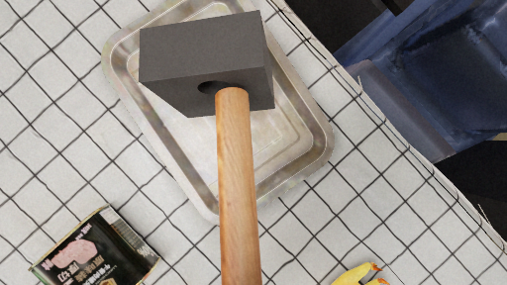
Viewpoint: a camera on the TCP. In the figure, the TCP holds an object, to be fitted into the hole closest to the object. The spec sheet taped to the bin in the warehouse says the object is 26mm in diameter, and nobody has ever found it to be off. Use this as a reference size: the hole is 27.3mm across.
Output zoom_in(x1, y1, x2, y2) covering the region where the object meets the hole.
zoom_in(170, 60, 330, 220)
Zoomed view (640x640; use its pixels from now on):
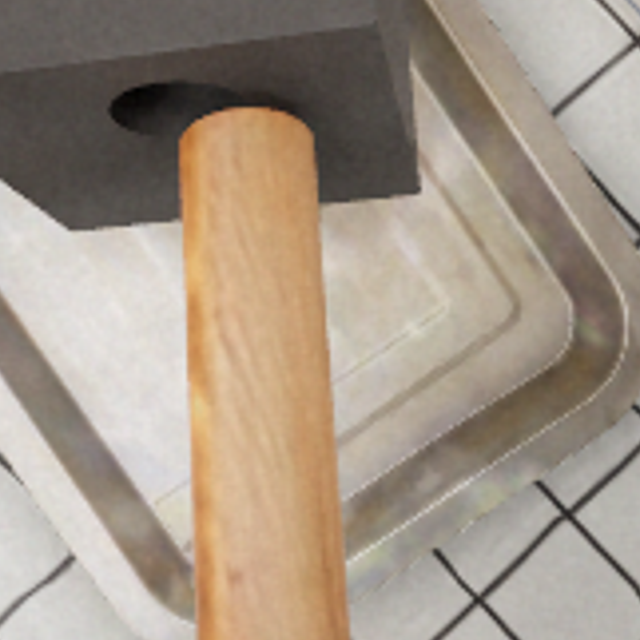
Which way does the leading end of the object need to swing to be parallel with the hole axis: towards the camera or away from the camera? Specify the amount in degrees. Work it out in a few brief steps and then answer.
If it were straight, the object would be seen about 68° from end-on
It's seen about 60° from end-on
Its tail end leans 68 - 60 = 8° towards the camera, so its leading end points away from the camera
Answer: towards, 8 degrees
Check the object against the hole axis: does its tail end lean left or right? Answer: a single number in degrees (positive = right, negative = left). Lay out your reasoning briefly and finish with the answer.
Leading end at (246, 140)
50 mm back along its center line: (259, 384)
If it were straight, that would be at (259, 393)
The difference has a component of 0.1 px right
At about 5.49 px/mm, that's 0.1 / 5.49 = 0.0 mm
Its tail end leans asin(0.0 / 50) = 0° that way
Answer: 0
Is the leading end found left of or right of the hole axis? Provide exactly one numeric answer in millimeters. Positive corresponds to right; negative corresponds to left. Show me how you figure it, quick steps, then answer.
Leading end at (246, 140), hole at (179, 111)
Gap along the axis ≈ 6.6 mm
Pushed straight in, it lands at (245, 108)
Its miss has a component of 65.6 px right
Scale that way ≈ 5.13 px/mm
Offset = 65.6 / 5.13 = 12.8 mm
Answer: +12.8
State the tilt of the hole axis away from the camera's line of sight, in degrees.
67 degrees
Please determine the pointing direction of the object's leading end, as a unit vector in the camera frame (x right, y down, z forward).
[-0.07, -0.93, 0.35]
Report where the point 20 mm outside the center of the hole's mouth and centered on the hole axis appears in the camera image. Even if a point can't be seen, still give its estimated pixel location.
(183, 208)
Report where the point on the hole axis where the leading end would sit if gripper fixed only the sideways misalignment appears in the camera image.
(180, 142)
